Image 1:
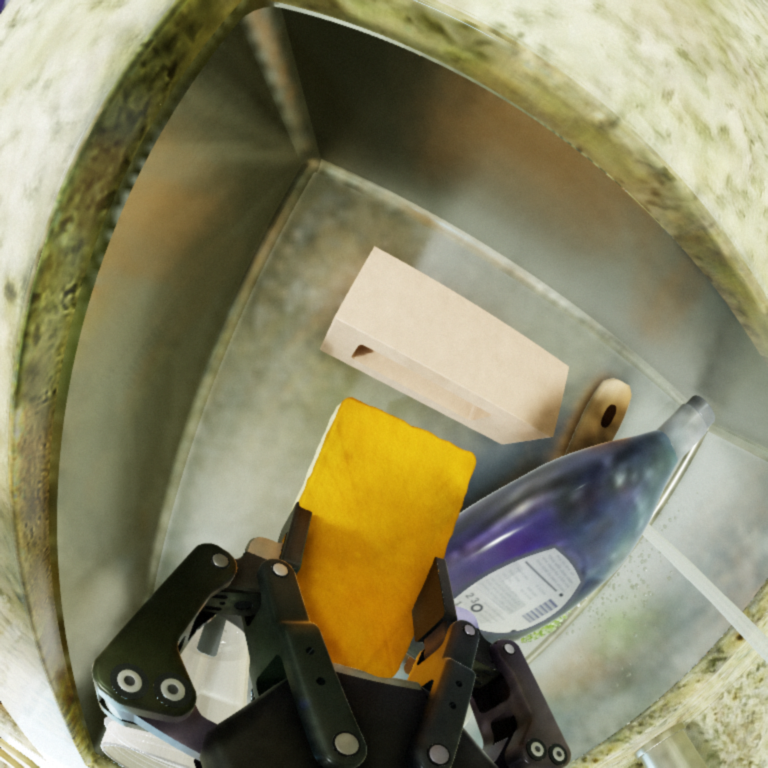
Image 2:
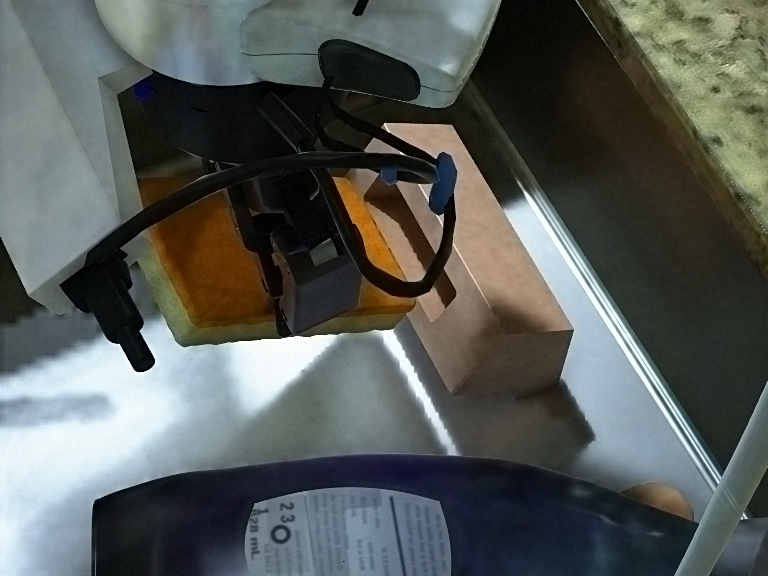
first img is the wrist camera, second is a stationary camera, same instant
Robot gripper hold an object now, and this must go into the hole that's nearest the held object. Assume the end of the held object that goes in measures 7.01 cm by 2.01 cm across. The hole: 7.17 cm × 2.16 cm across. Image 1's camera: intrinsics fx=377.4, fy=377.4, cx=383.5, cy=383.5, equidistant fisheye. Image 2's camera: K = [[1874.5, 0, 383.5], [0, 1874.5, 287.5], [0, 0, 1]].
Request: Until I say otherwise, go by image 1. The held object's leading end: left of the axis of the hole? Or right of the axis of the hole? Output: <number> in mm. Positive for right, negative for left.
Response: 2.5

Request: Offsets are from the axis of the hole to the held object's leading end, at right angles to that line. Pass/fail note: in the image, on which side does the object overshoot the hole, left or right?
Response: Right

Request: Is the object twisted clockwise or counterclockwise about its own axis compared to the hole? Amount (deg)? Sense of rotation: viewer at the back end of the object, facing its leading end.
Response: 1.8 deg clockwise

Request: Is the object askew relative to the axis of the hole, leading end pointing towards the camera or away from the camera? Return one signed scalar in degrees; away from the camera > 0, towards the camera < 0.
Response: 0.8

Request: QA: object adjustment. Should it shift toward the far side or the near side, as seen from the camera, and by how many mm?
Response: Near side, 2.0 mm

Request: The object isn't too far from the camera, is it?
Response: Yes, it is.
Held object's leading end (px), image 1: x=410, y=427
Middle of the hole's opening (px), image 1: x=421, y=386
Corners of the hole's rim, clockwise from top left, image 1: x=360, y=343, x=493, y=415, x=470, y=421, x=349, y=357
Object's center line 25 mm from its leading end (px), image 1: x=391, y=478
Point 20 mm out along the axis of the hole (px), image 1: x=406, y=423
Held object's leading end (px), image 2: x=374, y=252
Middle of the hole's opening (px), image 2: x=408, y=244
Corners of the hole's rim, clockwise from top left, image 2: x=385, y=165, x=458, y=293, x=432, y=324, x=361, y=197
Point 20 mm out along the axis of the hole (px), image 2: x=373, y=245
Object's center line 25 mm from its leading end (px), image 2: x=330, y=254
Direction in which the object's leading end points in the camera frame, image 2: [0.73, -0.04, 0.68]
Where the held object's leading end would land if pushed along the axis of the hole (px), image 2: x=410, y=251
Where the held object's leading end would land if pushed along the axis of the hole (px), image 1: x=425, y=389
